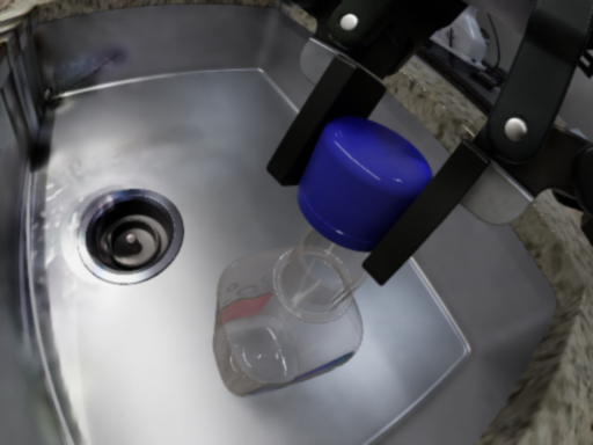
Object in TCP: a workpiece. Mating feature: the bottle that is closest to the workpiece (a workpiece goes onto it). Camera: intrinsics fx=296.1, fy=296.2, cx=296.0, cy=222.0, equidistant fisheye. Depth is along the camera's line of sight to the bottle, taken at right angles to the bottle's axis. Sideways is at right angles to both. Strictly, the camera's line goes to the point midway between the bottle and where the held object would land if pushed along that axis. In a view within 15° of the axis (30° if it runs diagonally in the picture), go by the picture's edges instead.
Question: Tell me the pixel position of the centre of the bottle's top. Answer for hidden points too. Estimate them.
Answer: (335, 253)

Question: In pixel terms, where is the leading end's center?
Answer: (348, 208)

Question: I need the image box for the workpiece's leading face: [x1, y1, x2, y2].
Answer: [296, 171, 396, 253]

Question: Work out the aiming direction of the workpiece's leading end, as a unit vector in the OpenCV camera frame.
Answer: [-0.30, 0.65, 0.69]

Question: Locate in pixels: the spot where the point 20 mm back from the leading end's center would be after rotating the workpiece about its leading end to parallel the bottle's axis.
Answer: (381, 156)

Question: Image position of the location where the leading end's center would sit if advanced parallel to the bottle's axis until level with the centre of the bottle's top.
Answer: (328, 239)

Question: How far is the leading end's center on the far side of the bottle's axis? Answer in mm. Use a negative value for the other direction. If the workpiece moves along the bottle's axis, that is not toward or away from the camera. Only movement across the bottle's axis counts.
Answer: 3.3

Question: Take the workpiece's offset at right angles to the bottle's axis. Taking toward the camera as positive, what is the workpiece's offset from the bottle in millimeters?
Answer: -3.3 mm

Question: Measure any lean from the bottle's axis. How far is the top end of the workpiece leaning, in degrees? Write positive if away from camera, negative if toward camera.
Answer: +6.0°

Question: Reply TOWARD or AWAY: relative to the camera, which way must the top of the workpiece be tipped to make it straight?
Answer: TOWARD
